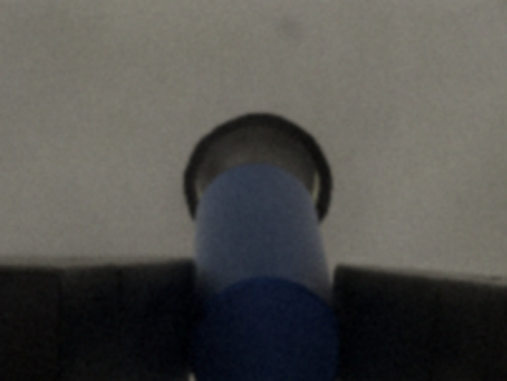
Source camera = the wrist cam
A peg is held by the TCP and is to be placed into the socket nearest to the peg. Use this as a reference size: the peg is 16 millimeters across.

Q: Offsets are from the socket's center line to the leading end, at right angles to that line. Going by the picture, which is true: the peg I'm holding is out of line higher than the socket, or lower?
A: higher
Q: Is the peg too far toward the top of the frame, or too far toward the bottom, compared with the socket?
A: Too far toward the top
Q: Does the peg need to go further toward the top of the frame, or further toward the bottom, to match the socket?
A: Further toward the bottom
